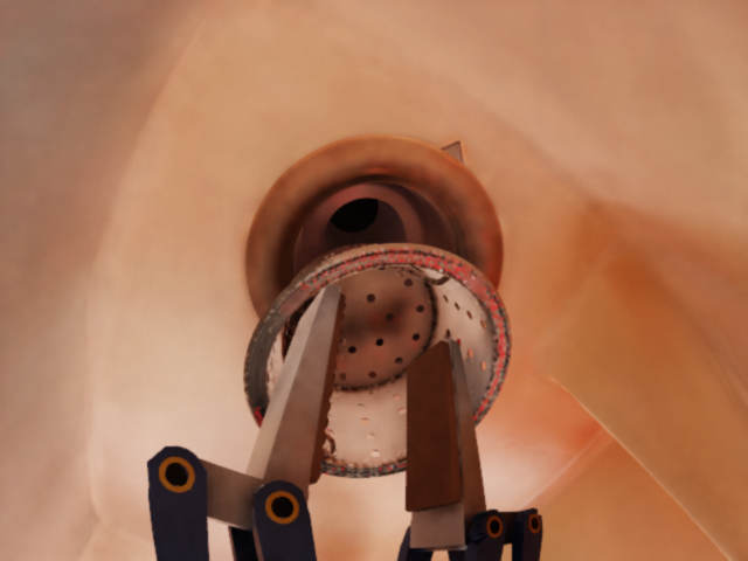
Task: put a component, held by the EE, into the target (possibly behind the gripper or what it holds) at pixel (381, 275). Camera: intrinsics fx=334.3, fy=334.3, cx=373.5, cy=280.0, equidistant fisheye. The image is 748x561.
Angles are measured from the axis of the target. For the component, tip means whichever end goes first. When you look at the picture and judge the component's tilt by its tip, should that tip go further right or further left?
The tip should go further right.
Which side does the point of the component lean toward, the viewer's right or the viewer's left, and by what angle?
The viewer's left, 7°
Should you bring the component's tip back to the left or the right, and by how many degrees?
The right, 7°
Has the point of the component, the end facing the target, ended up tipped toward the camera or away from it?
Away from it
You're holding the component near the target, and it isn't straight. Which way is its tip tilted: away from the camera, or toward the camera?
away
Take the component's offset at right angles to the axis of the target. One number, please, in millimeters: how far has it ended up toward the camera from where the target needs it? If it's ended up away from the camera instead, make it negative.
-11 mm
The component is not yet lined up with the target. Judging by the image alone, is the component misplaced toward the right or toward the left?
Toward the left
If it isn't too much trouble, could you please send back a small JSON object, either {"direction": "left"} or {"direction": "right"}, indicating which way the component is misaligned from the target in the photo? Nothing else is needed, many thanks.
{"direction": "left"}
